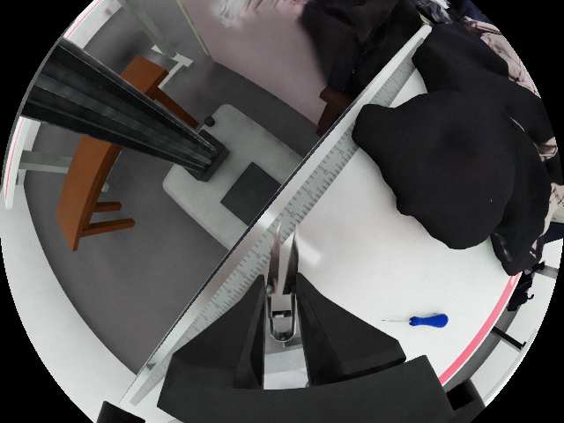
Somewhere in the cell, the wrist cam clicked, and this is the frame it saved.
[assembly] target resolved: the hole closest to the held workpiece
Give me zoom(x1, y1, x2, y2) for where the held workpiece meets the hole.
zoom(230, 270, 330, 370)
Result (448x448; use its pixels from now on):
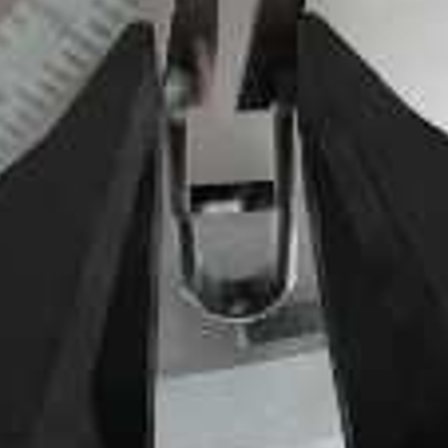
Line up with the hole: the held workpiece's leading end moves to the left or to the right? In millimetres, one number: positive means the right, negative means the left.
8.8
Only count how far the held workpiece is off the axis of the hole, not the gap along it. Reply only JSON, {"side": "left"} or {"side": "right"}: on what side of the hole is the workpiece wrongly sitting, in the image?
{"side": "left"}
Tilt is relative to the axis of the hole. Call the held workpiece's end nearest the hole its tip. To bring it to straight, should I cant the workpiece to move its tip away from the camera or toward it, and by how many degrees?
Tip toward the camera, 25°
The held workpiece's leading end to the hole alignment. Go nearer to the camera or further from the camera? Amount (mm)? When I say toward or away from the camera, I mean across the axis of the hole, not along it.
nearer, 4.5 mm
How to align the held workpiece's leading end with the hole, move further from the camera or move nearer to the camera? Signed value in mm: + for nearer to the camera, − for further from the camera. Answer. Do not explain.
4.5
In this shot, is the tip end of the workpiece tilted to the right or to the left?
It's tilted to the left.
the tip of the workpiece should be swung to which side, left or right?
right
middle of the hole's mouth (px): (293, 320)
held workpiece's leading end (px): (237, 304)
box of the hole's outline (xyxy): [237, 291, 352, 348]
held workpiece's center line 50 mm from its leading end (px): (237, 155)
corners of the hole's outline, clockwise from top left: (237, 314), (347, 291), (352, 324), (237, 348)
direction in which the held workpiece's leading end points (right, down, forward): [0.00, 0.90, 0.43]
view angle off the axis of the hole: 49 deg
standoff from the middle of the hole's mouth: 4.5 mm
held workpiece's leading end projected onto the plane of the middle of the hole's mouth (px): (243, 320)
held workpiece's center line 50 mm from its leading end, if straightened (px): (159, 87)
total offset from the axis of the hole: 9.9 mm
